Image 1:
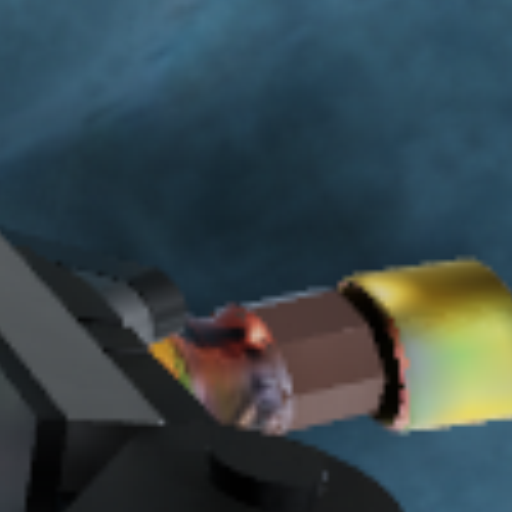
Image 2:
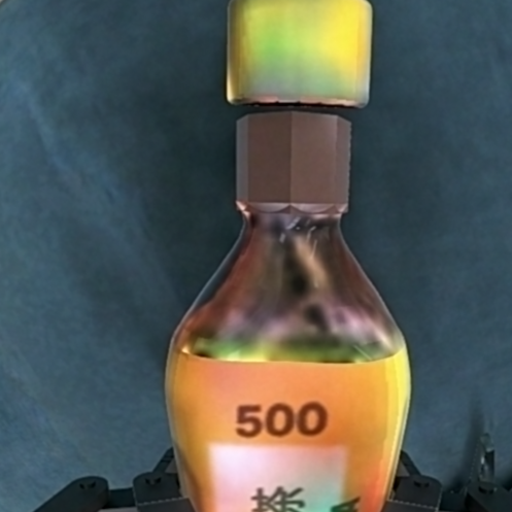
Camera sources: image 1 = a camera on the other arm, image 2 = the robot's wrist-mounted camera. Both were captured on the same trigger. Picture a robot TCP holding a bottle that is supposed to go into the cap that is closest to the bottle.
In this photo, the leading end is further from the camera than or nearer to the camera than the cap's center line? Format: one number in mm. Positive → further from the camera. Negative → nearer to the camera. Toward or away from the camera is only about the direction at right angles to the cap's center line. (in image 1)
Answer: 1

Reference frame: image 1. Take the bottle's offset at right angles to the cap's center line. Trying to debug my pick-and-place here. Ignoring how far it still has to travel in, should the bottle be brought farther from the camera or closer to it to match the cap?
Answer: Closer

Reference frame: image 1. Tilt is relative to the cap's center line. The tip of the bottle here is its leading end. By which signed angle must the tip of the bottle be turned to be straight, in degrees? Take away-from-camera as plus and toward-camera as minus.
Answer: -7°

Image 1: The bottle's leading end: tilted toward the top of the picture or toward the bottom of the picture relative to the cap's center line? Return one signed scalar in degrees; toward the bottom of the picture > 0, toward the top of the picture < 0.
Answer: -4
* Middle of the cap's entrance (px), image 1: (367, 354)
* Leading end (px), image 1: (343, 349)
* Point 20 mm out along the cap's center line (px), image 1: (271, 367)
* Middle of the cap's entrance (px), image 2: (297, 104)
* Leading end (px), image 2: (293, 120)
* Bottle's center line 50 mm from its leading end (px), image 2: (289, 311)
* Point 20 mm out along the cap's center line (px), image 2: (295, 182)
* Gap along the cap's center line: 4 mm
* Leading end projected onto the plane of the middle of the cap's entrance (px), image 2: (293, 104)
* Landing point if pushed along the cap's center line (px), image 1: (362, 346)
